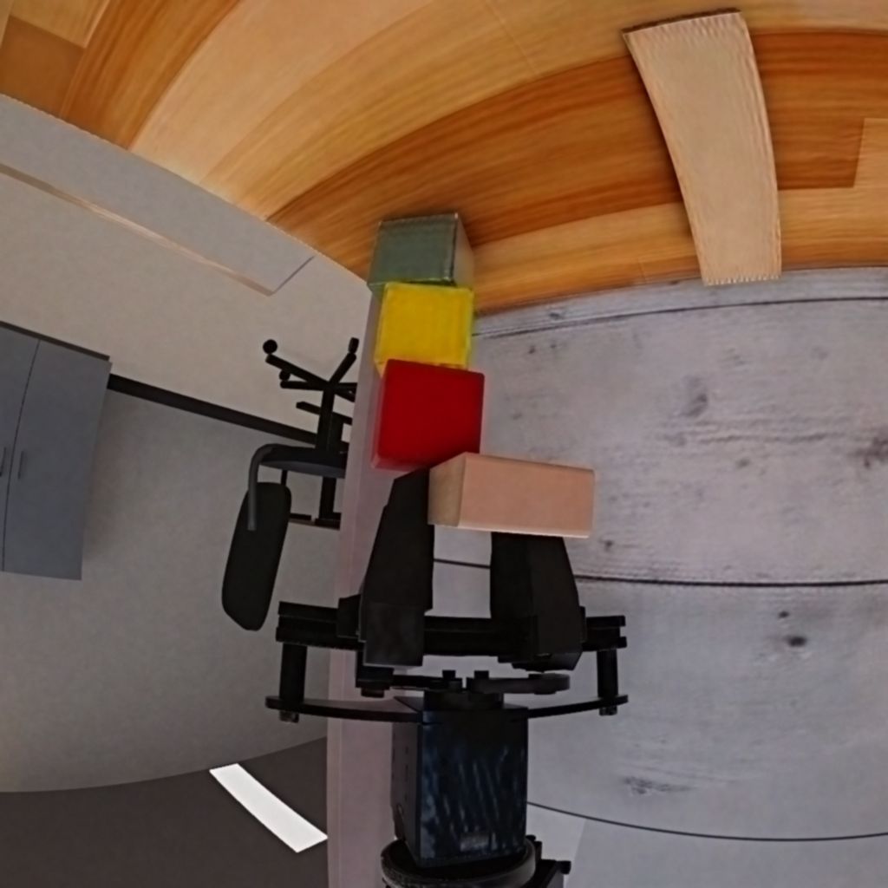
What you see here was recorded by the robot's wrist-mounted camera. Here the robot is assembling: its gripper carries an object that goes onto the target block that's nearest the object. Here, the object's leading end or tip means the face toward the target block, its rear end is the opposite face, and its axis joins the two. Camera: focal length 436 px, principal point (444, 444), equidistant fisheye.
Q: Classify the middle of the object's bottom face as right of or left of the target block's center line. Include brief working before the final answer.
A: Leading end at (470, 477), target block at (419, 468)
Gap along the axis ≈ 2.1 mm
Pushed straight on, it lands at (470, 470)
Its miss has a component of 50.9 px right
Scale that way ≈ 3.32 px/mm
Offset = 50.9 / 3.32 = 15.3 mm
Final answer: right

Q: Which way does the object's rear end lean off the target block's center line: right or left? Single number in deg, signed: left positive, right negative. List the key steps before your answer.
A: Leading end at (470, 477)
10 mm back along its center line: (466, 511)
If it were straight, that would be at (467, 511)
The difference has a component of 0.5 px left
At about 3.41 px/mm, that's 0.5 / 3.41 = 0.1 mm
Its rear end leans asin(0.1 / 10) = 1° that way, so its leading end points right
Final answer: +1

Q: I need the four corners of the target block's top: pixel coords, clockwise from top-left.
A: (375, 456), (479, 469), (454, 477), (369, 467)

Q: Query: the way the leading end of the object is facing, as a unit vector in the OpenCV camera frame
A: [0.10, -0.98, 0.18]

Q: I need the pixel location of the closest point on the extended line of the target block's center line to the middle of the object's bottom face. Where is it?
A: (419, 475)

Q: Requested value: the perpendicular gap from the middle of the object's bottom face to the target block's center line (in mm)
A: 16.3
